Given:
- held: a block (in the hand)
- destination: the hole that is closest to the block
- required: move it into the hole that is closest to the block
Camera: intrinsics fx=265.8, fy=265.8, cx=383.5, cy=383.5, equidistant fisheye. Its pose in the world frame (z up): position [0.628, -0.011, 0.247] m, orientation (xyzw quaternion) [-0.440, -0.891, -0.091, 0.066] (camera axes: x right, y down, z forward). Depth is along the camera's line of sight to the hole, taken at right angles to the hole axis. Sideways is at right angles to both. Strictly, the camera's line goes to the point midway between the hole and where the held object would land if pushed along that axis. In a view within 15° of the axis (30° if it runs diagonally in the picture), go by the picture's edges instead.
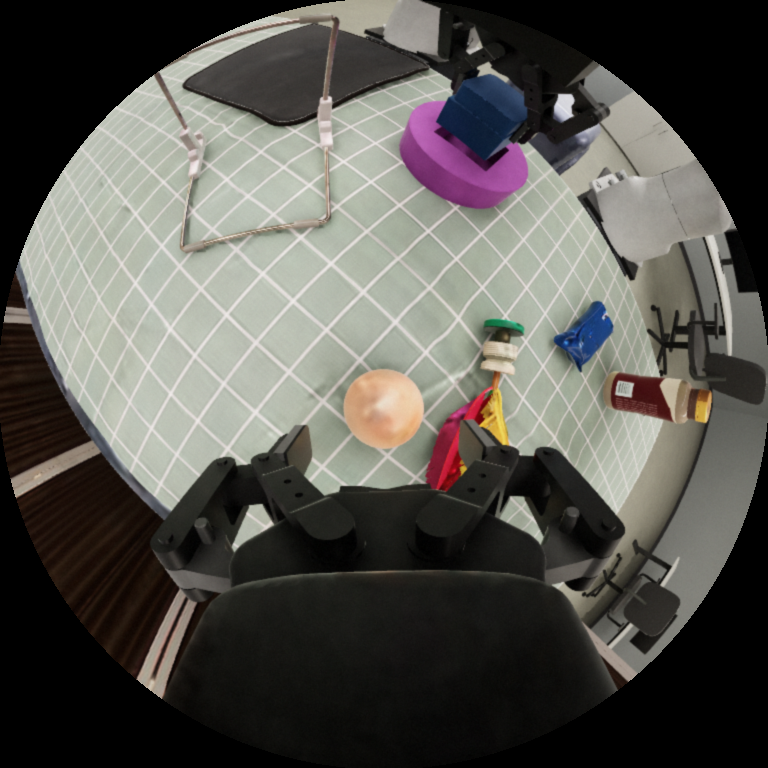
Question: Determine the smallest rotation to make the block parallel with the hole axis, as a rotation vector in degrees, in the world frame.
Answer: [-1, -4, 0]
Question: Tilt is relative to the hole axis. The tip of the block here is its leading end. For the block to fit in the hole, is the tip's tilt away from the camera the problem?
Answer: Yes
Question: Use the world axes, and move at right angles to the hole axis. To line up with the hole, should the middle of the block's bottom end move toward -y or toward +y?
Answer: +y
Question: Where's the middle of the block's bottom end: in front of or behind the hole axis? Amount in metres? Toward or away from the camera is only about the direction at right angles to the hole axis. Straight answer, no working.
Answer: behind, 0.0004 m
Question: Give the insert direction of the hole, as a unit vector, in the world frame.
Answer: [0.00, 0.00, -1.00]
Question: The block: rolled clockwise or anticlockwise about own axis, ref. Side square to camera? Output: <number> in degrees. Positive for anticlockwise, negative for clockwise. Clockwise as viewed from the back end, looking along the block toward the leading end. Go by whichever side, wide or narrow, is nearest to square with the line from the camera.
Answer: -14
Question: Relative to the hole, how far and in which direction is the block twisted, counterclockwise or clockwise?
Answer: It's twisted 4° clockwise.
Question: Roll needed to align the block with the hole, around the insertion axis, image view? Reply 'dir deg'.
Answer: ccw 4
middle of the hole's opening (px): (474, 140)
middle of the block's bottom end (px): (476, 131)
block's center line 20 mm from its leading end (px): (484, 119)
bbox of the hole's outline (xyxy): [433, 114, 509, 171]
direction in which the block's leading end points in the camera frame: [-0.15, -0.15, 0.98]
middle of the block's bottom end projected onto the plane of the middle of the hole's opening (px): (471, 137)
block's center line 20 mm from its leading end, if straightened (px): (485, 119)
